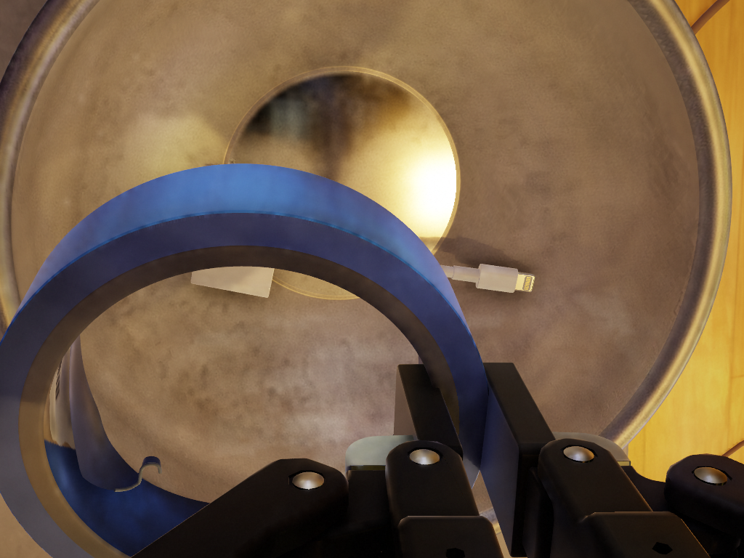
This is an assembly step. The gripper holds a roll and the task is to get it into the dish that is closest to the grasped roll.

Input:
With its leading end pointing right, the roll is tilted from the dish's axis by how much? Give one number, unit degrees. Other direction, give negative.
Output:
+1.7

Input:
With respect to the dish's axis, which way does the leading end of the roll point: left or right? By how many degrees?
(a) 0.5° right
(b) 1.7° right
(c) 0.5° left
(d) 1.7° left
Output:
b

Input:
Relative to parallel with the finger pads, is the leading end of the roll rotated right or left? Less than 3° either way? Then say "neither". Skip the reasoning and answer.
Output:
left

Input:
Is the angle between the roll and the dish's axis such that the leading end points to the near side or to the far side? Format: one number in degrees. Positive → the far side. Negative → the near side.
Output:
-5.3

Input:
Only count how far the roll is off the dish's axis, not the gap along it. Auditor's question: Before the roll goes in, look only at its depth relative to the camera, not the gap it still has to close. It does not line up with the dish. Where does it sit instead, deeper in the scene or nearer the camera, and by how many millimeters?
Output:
Deeper in the scene, 3 mm

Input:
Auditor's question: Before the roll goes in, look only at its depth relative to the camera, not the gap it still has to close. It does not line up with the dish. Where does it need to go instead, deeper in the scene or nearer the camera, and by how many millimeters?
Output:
Nearer the camera, 3 mm

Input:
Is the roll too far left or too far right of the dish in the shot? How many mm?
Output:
Left, 34 mm

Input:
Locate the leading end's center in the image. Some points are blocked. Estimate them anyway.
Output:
(249, 373)

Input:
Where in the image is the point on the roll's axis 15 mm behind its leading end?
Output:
(248, 414)

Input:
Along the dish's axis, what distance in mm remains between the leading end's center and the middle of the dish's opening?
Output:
40 mm

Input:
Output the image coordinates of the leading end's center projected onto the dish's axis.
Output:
(398, 331)

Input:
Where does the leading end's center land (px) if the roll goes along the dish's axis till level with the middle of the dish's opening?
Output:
(249, 301)
